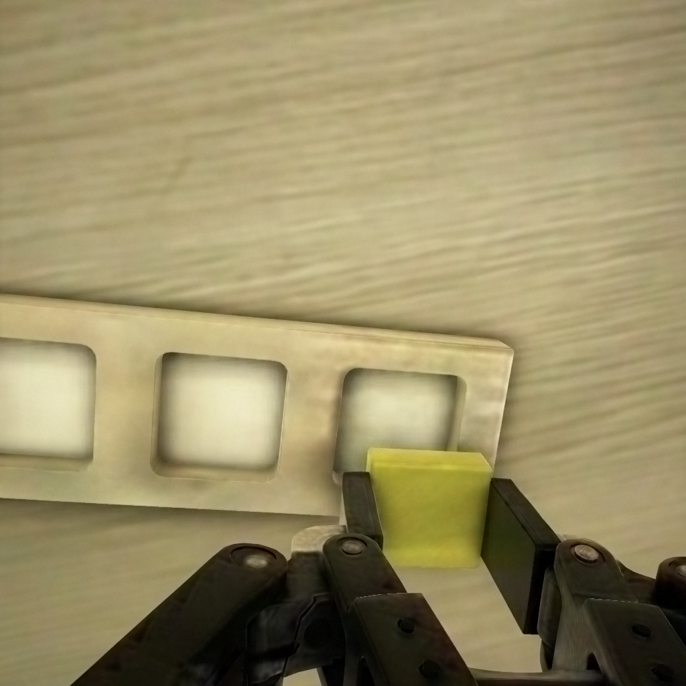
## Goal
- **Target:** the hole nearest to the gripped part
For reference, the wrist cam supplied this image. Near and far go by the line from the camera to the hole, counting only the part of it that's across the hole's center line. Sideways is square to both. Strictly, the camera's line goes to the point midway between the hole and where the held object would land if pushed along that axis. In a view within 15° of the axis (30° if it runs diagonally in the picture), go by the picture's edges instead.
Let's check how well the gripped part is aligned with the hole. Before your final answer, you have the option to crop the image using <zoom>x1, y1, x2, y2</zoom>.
<zoom>290, 260, 620, 590</zoom>
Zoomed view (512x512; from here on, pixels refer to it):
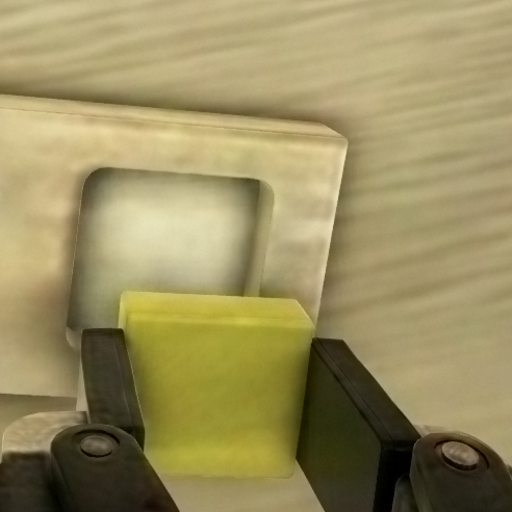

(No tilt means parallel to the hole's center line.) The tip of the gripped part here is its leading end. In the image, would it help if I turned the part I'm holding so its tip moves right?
No

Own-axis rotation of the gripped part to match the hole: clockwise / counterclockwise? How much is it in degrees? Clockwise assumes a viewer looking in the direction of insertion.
2° clockwise

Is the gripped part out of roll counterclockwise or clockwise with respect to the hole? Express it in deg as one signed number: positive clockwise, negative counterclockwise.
-2

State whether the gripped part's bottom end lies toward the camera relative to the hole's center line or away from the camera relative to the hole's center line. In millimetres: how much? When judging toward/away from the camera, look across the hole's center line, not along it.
17.0 mm away

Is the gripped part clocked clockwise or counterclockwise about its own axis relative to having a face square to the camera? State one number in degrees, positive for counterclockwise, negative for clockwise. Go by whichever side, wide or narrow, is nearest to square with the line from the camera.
-26
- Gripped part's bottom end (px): (201, 370)
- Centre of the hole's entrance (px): (169, 267)
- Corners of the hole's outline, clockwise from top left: (84, 164), (278, 180), (249, 364), (62, 352)
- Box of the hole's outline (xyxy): [62, 164, 278, 364]
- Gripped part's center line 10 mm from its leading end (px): (212, 397)
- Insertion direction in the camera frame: [-0.10, -0.21, 0.97]
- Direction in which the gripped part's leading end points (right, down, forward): [-0.06, -0.21, 0.97]
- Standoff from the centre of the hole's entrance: 7.8 mm
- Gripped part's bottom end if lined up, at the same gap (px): (178, 283)
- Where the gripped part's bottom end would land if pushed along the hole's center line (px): (192, 350)
